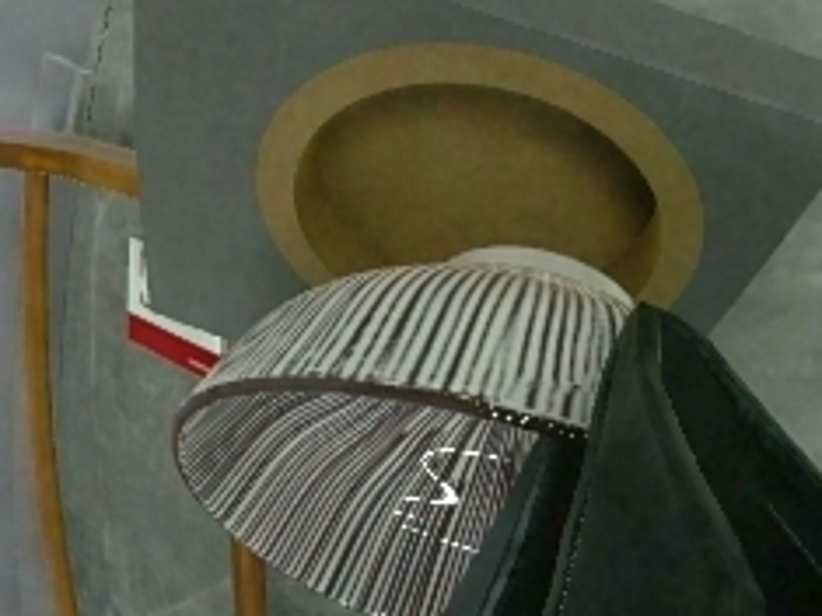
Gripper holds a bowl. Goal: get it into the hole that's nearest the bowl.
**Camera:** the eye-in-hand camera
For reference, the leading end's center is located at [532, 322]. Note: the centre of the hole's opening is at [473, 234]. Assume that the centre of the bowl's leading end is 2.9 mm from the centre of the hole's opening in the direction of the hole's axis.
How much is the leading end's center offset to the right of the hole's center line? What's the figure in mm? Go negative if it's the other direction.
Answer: 15
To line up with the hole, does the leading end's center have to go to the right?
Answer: no
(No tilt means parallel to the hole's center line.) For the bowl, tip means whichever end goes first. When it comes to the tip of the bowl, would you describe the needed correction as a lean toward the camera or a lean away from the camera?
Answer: Toward
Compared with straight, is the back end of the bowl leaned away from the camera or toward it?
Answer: Toward the camera
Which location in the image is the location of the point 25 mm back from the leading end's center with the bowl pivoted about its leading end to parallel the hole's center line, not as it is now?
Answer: [521, 420]
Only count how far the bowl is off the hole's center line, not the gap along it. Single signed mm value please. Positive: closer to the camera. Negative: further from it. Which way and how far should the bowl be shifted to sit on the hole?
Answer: 23
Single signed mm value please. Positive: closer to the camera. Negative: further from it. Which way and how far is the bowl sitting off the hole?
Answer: -23
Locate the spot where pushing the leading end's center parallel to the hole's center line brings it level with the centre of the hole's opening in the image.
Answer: [534, 312]
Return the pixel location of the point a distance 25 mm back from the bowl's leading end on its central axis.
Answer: [508, 415]
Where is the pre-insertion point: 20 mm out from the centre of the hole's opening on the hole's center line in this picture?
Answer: [457, 312]
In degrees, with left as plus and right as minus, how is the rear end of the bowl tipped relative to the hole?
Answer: +6°
